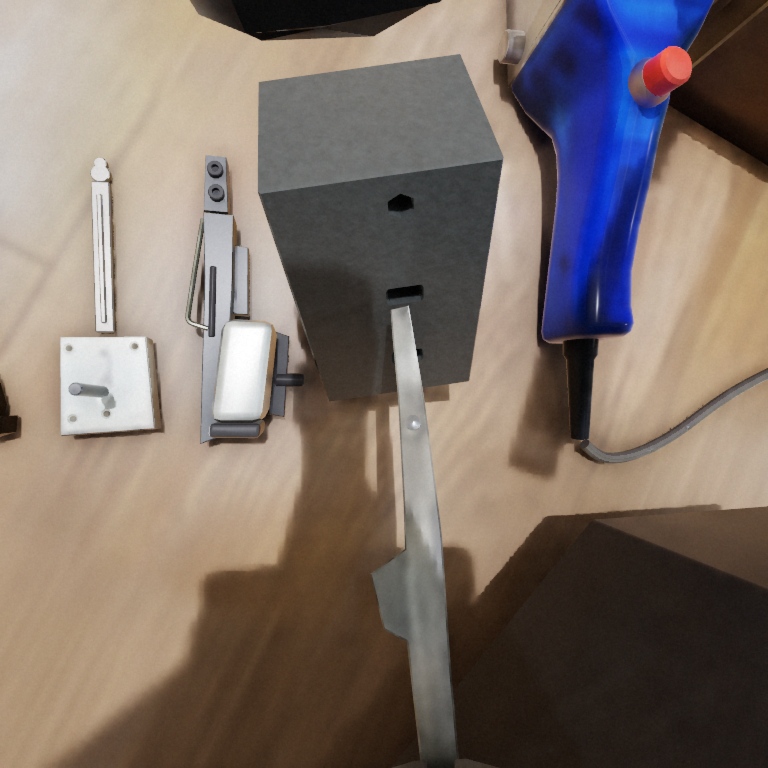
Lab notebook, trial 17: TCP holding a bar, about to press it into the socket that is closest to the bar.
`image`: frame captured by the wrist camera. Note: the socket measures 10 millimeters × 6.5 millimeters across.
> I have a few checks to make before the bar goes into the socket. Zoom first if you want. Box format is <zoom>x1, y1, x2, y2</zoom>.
<zoom>300, 240, 470, 410</zoom>
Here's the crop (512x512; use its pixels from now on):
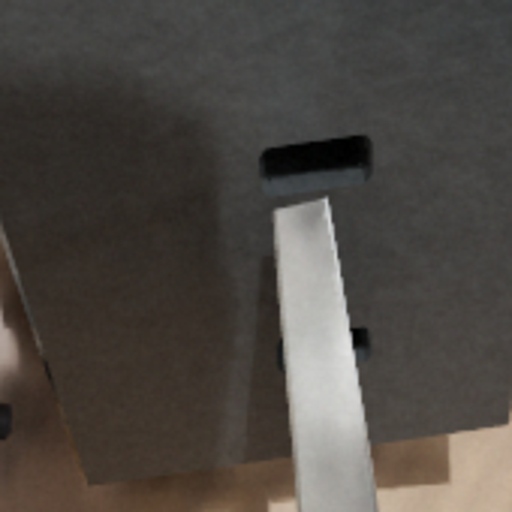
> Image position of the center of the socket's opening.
(316, 166)
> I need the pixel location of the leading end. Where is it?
(300, 205)
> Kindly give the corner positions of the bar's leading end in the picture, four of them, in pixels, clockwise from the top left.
(271, 200), (327, 194), (329, 209), (273, 215)
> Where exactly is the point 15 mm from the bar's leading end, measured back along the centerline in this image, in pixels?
(315, 358)
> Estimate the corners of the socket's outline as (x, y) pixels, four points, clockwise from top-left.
(257, 149), (372, 133), (371, 182), (262, 198)
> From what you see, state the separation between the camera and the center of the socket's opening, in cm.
13.4 cm
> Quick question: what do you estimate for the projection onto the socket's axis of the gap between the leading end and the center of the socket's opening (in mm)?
3.9 mm
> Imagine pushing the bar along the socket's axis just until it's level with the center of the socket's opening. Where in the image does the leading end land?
(294, 172)
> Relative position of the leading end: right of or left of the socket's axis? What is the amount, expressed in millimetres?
Left, 2.0 mm
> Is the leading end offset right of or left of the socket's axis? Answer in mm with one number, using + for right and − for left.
-2.0
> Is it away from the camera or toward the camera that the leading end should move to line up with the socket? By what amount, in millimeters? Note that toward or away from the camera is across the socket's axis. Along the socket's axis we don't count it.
Toward, 0.1 mm
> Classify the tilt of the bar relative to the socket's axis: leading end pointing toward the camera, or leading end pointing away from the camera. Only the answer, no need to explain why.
Toward
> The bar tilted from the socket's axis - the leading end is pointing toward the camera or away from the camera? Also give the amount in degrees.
Toward, 8°
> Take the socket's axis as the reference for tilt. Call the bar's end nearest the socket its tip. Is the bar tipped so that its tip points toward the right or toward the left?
Its tip points toward the right.
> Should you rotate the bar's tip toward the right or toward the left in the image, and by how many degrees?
Toward the left, 4°
